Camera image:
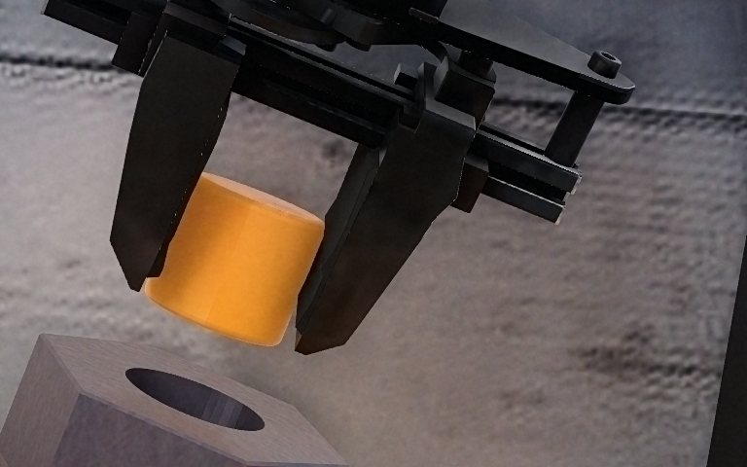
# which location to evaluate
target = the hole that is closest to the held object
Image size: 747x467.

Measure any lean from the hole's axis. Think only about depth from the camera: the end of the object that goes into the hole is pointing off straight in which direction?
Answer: Toward the camera

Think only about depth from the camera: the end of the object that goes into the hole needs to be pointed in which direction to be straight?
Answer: Away from the camera

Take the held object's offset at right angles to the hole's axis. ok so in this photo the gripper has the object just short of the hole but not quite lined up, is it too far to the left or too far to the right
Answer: too far to the left

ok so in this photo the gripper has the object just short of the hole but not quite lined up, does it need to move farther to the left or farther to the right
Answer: farther to the right

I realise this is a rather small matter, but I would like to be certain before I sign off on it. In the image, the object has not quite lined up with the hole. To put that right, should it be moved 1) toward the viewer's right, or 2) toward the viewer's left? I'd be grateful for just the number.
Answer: 1
